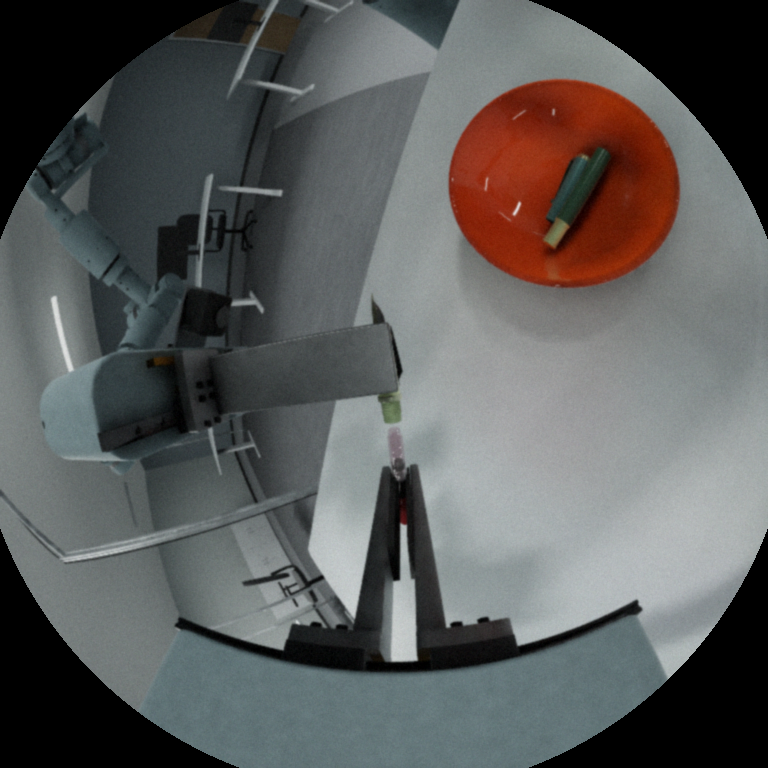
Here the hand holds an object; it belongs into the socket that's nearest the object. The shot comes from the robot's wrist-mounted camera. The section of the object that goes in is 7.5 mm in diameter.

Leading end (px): [394, 430]
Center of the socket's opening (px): [393, 421]
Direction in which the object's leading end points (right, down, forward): [-0.12, -0.88, -0.46]
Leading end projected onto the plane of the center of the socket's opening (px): [393, 425]
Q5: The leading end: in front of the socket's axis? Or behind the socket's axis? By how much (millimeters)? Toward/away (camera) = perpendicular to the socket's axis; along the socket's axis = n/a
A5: 7 mm in front
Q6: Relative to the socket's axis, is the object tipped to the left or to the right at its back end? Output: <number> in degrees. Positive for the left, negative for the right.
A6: 0
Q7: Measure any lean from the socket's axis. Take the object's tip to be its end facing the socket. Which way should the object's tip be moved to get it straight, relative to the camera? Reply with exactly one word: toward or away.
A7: away
